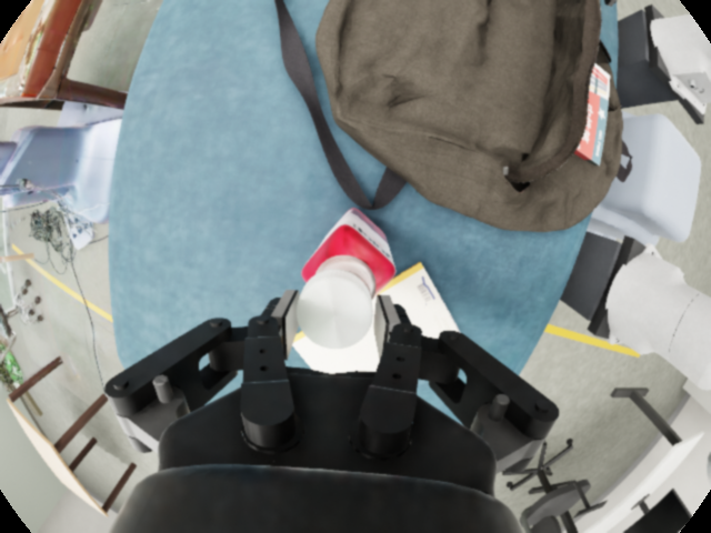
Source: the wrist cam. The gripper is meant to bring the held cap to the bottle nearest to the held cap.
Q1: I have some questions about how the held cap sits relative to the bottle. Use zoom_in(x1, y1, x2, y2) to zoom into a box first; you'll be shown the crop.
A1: zoom_in(270, 250, 390, 370)
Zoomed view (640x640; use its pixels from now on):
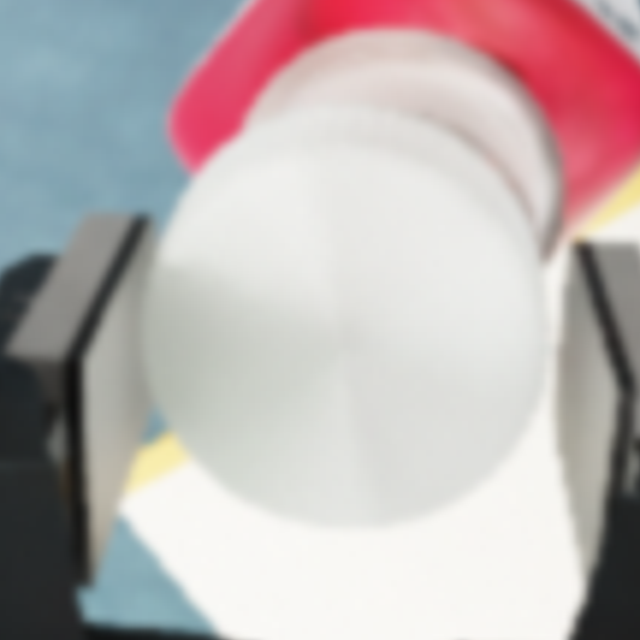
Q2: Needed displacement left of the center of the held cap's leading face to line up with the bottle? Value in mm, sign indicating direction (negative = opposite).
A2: -2.6
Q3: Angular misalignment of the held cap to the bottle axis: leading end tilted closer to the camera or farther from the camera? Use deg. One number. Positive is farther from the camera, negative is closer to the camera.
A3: 6
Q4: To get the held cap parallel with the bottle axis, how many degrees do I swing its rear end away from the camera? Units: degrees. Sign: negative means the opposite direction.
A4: 6
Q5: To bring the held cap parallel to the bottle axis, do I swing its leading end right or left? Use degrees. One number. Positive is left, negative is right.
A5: -2
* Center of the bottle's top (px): x=384, y=256
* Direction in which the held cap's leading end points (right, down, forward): [-0.03, -0.20, 0.98]
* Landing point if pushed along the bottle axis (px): x=356, y=270
